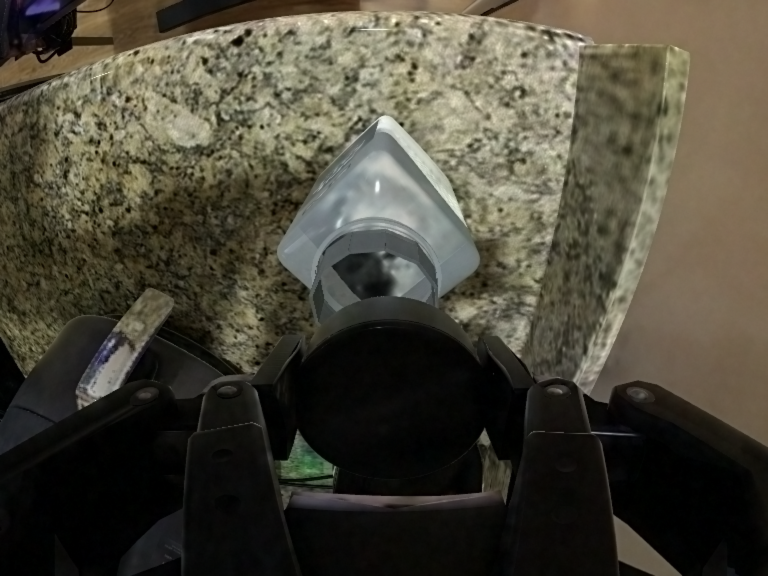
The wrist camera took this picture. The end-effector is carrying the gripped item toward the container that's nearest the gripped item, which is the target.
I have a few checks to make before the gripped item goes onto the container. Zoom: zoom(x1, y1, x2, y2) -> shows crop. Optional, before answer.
zoom(230, 190, 590, 550)
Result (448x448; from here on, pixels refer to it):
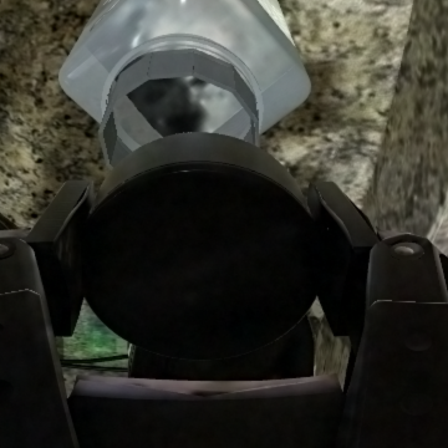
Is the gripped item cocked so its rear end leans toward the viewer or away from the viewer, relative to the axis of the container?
toward
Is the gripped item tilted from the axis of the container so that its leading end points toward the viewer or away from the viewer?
away
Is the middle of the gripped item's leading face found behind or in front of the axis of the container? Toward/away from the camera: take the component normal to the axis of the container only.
behind
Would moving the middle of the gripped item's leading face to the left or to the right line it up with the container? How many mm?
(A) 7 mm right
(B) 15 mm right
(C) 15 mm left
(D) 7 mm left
D
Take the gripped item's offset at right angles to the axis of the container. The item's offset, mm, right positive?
7 mm
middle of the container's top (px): [179, 144]
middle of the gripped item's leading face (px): [200, 233]
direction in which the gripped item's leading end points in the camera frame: [0.01, -0.35, 0.94]
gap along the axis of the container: 33 mm
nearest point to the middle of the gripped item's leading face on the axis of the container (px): [174, 223]
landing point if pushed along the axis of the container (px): [201, 154]
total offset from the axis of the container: 7 mm
